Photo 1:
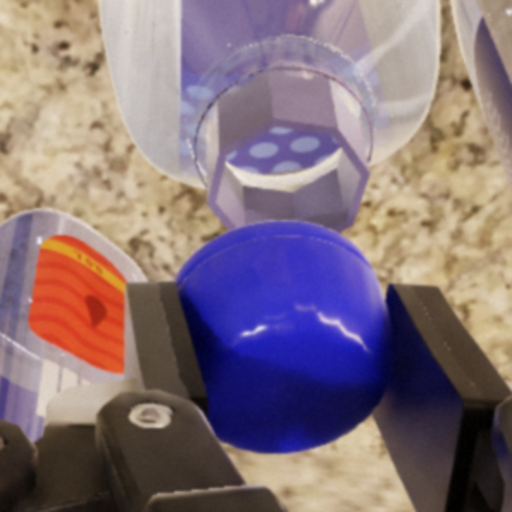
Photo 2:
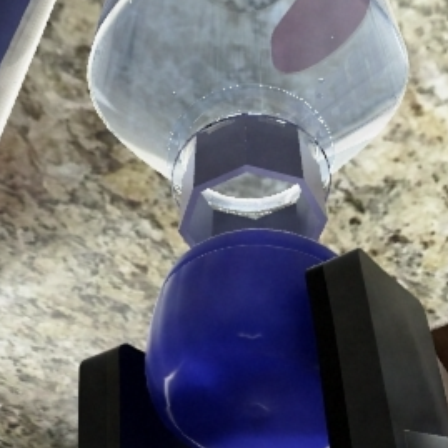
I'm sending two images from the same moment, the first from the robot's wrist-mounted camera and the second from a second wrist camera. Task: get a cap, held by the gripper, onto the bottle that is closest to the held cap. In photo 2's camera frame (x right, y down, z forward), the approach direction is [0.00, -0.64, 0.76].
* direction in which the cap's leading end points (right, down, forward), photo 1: [-0.04, -0.71, 0.70]
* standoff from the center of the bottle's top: 24 mm
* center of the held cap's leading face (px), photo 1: (269, 296)
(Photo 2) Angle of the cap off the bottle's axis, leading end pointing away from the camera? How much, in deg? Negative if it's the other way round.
1
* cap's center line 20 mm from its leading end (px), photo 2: (253, 410)
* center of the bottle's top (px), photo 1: (287, 189)
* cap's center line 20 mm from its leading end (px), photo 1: (288, 394)
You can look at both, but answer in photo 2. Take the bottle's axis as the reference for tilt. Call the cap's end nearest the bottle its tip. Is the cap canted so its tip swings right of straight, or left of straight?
Right
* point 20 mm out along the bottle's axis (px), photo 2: (255, 305)
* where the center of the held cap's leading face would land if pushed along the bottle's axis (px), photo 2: (260, 204)
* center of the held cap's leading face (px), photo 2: (264, 304)
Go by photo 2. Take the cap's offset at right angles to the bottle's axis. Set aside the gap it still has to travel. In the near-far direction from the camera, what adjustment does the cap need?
Move it farther from the camera.
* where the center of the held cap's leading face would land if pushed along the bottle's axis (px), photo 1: (262, 204)
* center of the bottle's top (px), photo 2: (252, 226)
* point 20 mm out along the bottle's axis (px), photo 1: (295, 262)
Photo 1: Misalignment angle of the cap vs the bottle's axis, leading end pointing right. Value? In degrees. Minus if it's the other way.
-4
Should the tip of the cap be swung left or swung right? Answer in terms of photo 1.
It should be swung right.
